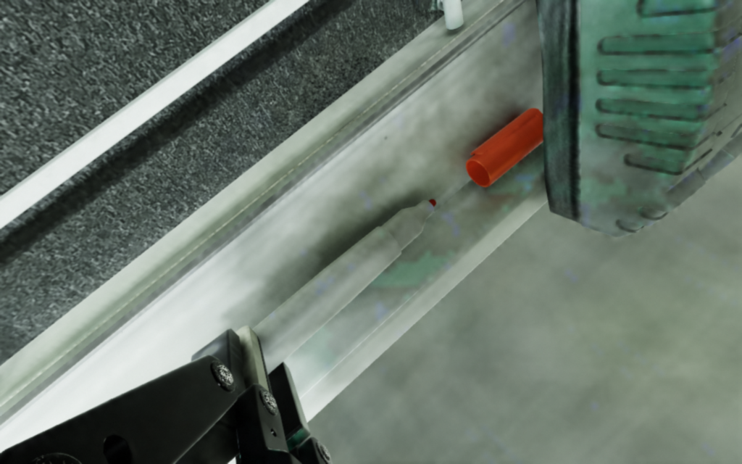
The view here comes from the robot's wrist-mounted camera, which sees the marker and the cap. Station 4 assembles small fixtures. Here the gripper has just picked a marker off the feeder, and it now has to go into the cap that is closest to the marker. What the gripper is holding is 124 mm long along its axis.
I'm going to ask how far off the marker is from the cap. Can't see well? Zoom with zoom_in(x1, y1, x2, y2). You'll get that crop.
zoom_in(350, 130, 510, 290)
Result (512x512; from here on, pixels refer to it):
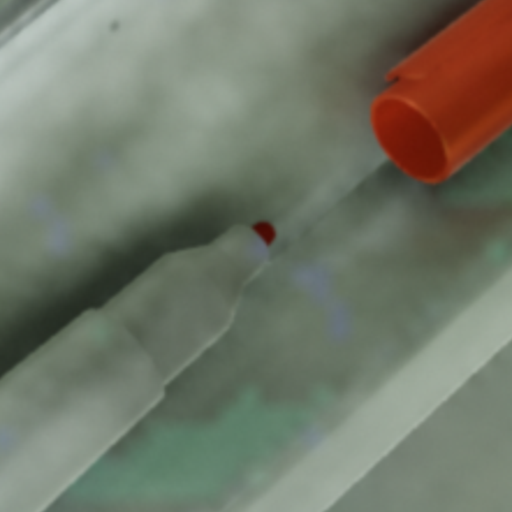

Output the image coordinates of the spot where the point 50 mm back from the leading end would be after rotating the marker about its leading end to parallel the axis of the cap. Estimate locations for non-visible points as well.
[0, 437]

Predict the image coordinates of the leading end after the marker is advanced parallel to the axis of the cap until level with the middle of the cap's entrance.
[393, 131]

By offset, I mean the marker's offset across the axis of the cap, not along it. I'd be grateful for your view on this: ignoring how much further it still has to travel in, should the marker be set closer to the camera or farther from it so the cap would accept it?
closer

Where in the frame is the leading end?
[270, 227]

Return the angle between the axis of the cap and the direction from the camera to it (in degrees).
59 degrees

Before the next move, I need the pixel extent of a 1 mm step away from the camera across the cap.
3.6

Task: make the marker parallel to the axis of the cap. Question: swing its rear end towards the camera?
No

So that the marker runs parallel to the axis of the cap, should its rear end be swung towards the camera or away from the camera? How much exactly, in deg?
Away, 6 degrees

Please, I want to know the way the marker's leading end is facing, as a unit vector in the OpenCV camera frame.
[0.73, -0.61, 0.31]

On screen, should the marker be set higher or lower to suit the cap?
lower

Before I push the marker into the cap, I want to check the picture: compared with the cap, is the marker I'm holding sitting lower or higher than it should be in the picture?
higher

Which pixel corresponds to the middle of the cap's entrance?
[409, 139]

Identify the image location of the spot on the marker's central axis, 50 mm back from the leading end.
[16, 446]

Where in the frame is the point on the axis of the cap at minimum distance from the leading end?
[285, 236]

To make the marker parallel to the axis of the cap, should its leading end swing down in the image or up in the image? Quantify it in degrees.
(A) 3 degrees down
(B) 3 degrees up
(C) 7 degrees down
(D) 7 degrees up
A

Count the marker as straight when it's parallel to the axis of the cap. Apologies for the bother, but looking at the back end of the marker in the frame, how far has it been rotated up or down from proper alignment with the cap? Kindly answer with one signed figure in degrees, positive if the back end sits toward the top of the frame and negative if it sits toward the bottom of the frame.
-3°

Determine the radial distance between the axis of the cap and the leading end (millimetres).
3.2 mm
